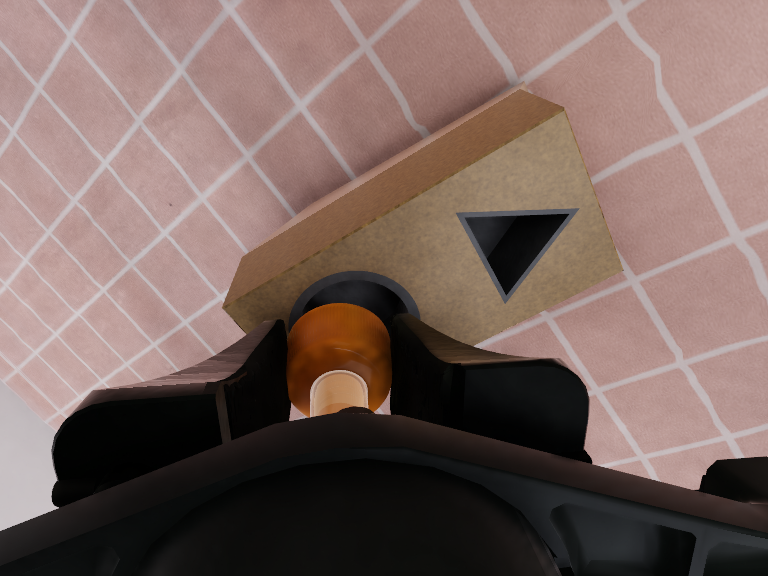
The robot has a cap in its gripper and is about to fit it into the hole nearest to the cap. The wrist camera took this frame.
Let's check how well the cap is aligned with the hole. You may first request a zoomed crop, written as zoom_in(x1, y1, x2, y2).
zoom_in(220, 210, 460, 450)
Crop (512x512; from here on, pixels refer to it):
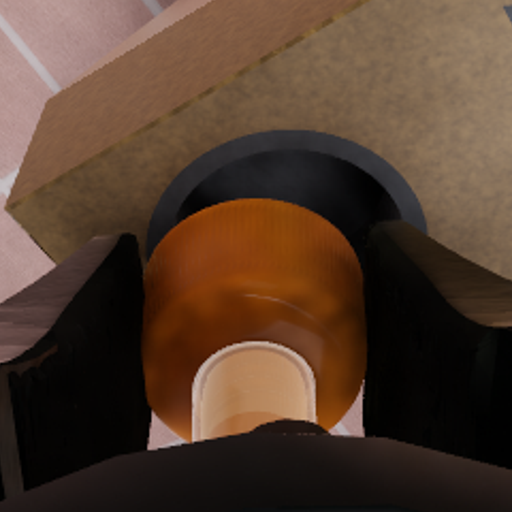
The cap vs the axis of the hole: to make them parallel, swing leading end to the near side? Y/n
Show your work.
Leading end at [254, 289]
20 mm back along its center line: [253, 376]
If it were straight, that would be at [253, 382]
The difference has a component of 5.2 px to the near side
At about 5.89 px/mm, that's 5.2 / 5.89 = 0.9 mm
Its back end leans asin(0.9 / 20) = 3° that way, so its leading end points to the far side
Final answer: Yes
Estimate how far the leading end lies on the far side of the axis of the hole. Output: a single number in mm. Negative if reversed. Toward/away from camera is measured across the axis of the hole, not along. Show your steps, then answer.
Leading end at [254, 289], hole at [288, 254]
Gap along the axis ≈ 9.3 mm
Pushed straight in, it lands at [254, 254]
Its miss has a component of 1.3 px to the near side
Scale that way ≈ 5.32 px/mm
Offset = 1.3 / 5.32 = 0.2 mm
Final answer: -0.2
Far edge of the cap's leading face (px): [257, 376]
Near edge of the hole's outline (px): [287, 149]
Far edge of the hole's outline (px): [290, 347]
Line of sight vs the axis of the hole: 35°
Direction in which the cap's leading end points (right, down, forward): [-0.08, -0.46, 0.89]
